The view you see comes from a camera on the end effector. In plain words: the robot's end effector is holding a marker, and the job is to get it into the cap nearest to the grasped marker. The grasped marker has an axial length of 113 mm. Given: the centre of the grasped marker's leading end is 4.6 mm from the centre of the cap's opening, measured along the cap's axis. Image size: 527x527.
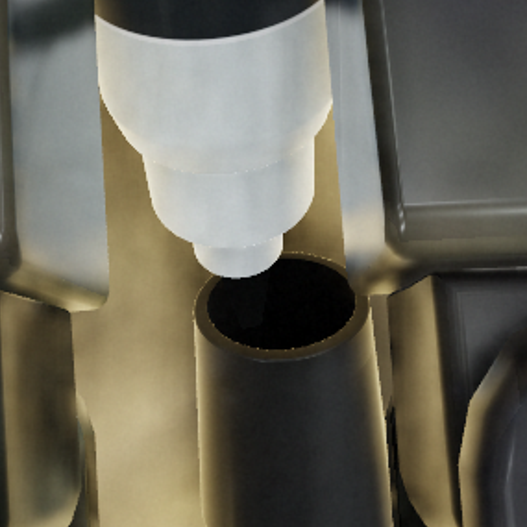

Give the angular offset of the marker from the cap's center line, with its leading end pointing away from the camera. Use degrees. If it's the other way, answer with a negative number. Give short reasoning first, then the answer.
Leading end at (247,312)
20 mm back along its center line: (227,119)
If it were straight, that would be at (226,87)
The difference has a component of 26.8 px nearer to the camera
At about 6.19 px/mm, that's 26.8 / 6.19 = 4.3 mm
Its tail end leans asin(4.3 / 20) = 12° that way, so its leading end points further from the camera
So: 12

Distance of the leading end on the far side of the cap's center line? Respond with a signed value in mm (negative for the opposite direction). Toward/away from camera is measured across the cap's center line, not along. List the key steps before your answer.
Leading end at (247,312), cap at (280,301)
Gap along the axis ≈ 4.6 mm
Pushed straight in, it lands at (251,358)
Its miss has a component of 54.8 px nearer to the camera
Scale that way ≈ 7.46 px/mm
Offset = 54.8 / 7.46 = 7.3 mm
So: -7.3

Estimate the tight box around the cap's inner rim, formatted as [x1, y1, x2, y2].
[207, 258, 355, 349]

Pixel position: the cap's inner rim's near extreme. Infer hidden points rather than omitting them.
(286,349)

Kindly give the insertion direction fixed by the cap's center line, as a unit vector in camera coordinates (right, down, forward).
[0.10, 0.91, 0.40]

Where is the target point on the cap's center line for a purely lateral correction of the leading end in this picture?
(277,257)
